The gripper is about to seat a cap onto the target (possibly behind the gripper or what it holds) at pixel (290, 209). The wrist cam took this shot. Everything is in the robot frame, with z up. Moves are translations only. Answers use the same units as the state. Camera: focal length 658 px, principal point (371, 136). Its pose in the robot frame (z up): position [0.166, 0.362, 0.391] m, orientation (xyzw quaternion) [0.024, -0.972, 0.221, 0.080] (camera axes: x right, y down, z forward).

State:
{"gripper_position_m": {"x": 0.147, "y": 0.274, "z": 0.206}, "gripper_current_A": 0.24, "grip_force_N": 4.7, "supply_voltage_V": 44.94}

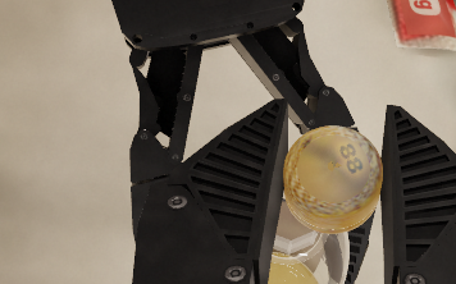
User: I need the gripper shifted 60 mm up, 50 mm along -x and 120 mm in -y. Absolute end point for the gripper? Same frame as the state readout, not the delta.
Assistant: {"x": 0.097, "y": 0.154, "z": 0.266}
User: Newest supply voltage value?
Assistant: 44.94 V
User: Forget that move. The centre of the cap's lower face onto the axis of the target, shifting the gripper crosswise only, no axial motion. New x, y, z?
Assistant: {"x": 0.159, "y": 0.274, "z": 0.206}
